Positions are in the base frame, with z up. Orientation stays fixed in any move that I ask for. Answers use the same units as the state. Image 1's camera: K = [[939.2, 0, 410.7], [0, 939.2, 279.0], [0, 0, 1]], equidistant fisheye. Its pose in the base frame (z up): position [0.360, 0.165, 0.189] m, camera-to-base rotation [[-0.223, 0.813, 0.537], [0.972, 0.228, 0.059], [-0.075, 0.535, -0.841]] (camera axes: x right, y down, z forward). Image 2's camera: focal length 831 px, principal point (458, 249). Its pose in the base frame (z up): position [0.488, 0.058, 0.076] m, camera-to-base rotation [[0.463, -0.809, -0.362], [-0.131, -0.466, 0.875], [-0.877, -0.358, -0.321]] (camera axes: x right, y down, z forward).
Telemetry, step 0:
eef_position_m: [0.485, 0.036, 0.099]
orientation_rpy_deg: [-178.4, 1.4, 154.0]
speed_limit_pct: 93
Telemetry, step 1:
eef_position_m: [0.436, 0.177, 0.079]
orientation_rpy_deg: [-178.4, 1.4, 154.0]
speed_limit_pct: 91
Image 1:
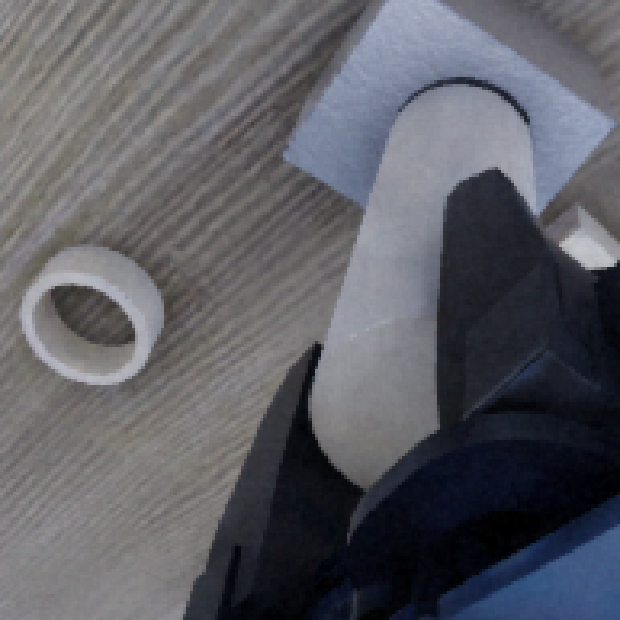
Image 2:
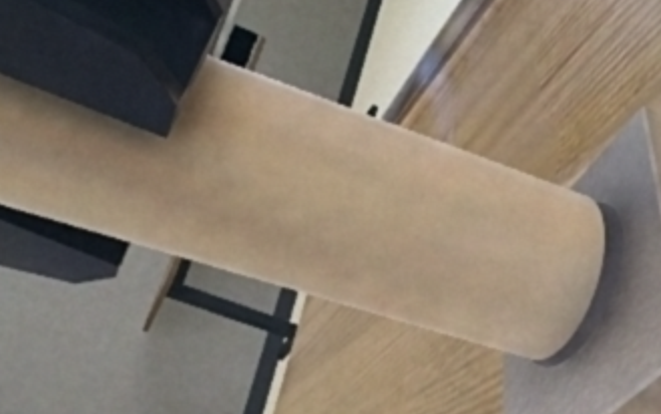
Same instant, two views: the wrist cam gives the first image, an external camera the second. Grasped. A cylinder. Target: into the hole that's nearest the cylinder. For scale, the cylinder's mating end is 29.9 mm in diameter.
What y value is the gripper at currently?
0.177

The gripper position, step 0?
[0.485, 0.036, 0.099]

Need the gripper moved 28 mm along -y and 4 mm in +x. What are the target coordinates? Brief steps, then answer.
Now at [0.436, 0.177, 0.079]
Move by [0.004, -0.028, 0.000]
x: 0.436 + 0.004 = 0.440
y: 0.177 - 0.028 = 0.149
z: 0.079 + 0.000 = 0.079
=> [0.440, 0.149, 0.079]

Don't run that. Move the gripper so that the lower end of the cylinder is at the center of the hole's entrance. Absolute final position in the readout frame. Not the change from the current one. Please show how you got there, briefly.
Now at [0.436, 0.177, 0.079]
Move by [0.000, 0.000, -0.003]
x: 0.436 + 0.000 = 0.436
y: 0.177 + 0.000 = 0.177
z: 0.079 - 0.003 = 0.076
=> [0.436, 0.177, 0.076]
